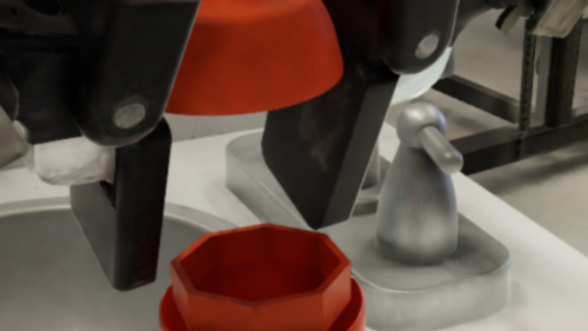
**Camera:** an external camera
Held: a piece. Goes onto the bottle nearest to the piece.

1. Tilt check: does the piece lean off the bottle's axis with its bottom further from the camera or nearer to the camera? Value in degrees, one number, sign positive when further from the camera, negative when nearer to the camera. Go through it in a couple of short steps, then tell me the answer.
Bottom at [229, 75]
10 mm back along its center line: [224, 11]
If it were straight, that would be at [225, 10]
The difference has a component of 0.3 px nearer to the camera
At about 1.7 px/mm, that's 0.3 / 1.7 = 0.2 mm
Its upper end leans asin(0.2 / 10) = 1° that way, so its bottom points further from the camera
Answer: 1
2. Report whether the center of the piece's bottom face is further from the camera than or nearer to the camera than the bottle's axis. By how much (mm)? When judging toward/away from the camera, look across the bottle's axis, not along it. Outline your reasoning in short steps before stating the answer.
Bottom at [229, 75], bottle at [260, 262]
Gap along the axis ≈ 30.5 mm
Pushed straight on, it lands at [239, 251]
Its miss has a component of 11.7 px further from the camera
Scale that way ≈ 2.77 px/mm
Offset = 11.7 / 2.77 = 4.2 mm
Answer: 4.2 mm further
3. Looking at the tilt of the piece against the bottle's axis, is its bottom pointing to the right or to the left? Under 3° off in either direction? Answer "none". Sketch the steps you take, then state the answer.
Bottom at [229, 75]
10 mm back along its center line: [224, 11]
If it were straight, that would be at [225, 10]
The difference has a component of 1.4 px to the left
At about 6.73 px/mm, that's 1.4 / 6.73 = 0.2 mm
Its upper end leans asin(0.2 / 10) = 1° that way, so its bottom points to the right
Answer: none
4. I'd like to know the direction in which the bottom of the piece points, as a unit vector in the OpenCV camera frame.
[0.01, 0.88, 0.48]
